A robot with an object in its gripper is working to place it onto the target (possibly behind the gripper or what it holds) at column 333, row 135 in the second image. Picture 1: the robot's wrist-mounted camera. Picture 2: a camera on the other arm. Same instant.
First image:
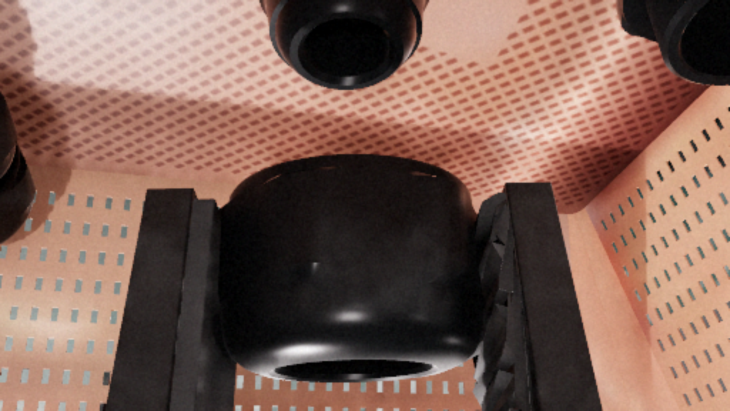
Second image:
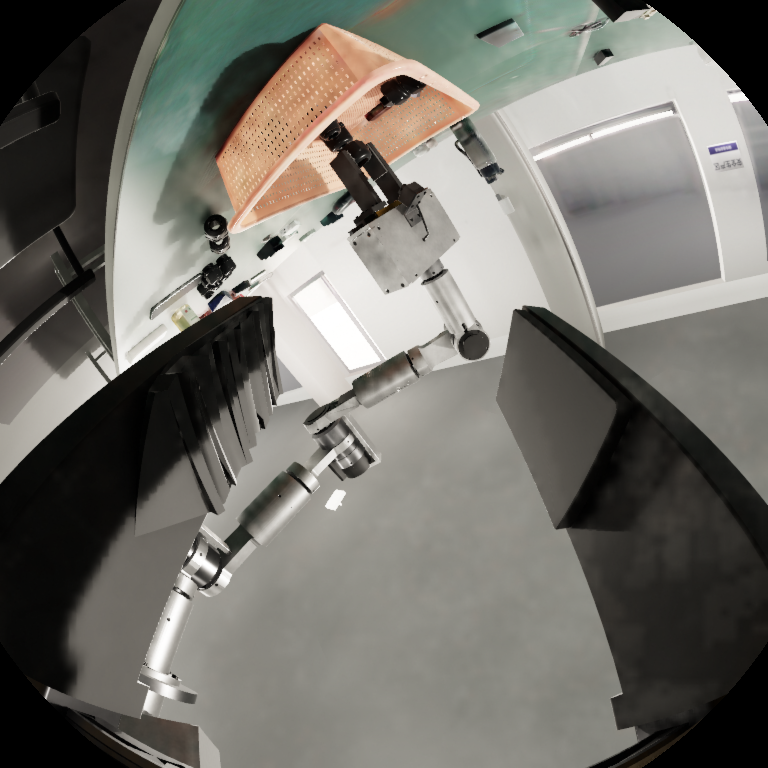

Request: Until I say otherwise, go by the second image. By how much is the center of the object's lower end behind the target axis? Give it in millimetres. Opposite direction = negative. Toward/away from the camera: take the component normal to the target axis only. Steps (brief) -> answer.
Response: The second image: leading end at [347, 150], target at [333, 135]
The first image: leading end at [350, 202], target at [346, 53]
Let g be the gap along the axis, d the offset away from the second image's camera, and s the offset to the right in the second image
s ≈ 2.8 mm
In the second image it looks 26.0 mm out along the axis: 0.95 g + 0.32 d = 26.0
In the first image it looks -0.2 mm across the axis (right is positive): -0.76 d - 0.65 s = -0.2
Solving: g = 28.1 mm, d = -2.1 mm
Final answer: -2.1
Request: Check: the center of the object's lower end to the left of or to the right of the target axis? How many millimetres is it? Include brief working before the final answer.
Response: Leading end at [347, 150], target at [333, 135]
Gap along the axis ≈ 28.1 mm
Pushed straight on, it lands at [335, 134]
Its miss has a component of 2.2 px to the right
Scale that way ≈ 0.8 px/mm
Offset = 2.2 / 0.8 = 2.8 mm
Final answer: 2.8 mm right
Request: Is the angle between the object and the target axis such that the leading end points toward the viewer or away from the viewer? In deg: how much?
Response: 5 deg away
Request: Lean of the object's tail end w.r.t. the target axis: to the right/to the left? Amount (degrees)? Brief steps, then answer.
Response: Leading end at [347, 150]
20 mm back along its center line: [358, 160]
If it were straight, that would be at [356, 162]
The difference has a component of 2.0 px to the right
At about 0.81 px/mm, that's 2.0 / 0.81 = 2.5 mm
Its tail end leans asin(2.5 / 20) = 7° that way, so its leading end points to the left
Final answer: 7 deg right
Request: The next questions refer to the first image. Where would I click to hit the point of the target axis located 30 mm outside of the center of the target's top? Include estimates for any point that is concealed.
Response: [351, 202]
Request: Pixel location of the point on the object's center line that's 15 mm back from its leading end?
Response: [352, 295]
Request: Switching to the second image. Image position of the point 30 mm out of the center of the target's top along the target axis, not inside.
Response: [346, 152]
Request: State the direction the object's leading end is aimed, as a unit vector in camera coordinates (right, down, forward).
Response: [-0.64, -0.72, -0.27]
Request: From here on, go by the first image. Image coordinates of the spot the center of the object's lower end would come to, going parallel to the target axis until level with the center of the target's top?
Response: [345, 67]
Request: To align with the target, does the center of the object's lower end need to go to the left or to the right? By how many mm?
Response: 0.2 mm right
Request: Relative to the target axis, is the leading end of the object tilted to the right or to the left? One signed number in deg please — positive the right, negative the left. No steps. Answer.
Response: +1
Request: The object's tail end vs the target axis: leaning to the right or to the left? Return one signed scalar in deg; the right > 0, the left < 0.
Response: -1
